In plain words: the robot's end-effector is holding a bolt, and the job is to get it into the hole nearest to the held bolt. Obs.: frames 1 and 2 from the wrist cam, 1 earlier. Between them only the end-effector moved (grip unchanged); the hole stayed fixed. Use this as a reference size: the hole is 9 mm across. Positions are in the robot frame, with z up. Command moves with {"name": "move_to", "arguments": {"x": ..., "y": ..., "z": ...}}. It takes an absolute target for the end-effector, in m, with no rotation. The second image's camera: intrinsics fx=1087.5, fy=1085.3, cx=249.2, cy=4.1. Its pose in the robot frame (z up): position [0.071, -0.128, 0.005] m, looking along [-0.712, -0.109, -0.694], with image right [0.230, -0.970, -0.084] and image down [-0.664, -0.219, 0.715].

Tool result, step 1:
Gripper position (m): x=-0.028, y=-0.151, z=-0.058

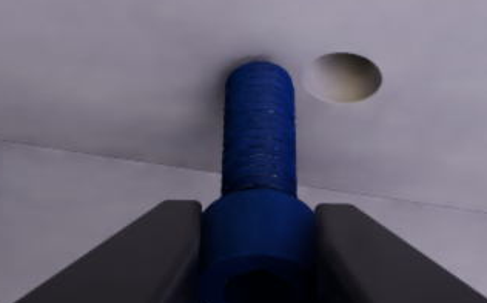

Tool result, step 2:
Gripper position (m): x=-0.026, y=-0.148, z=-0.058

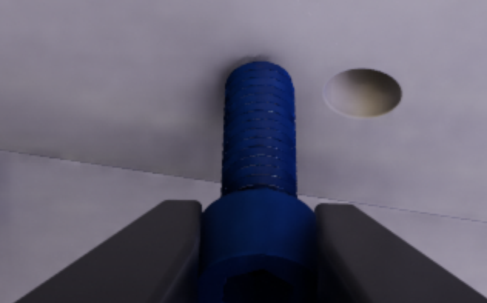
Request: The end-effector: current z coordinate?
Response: -0.058
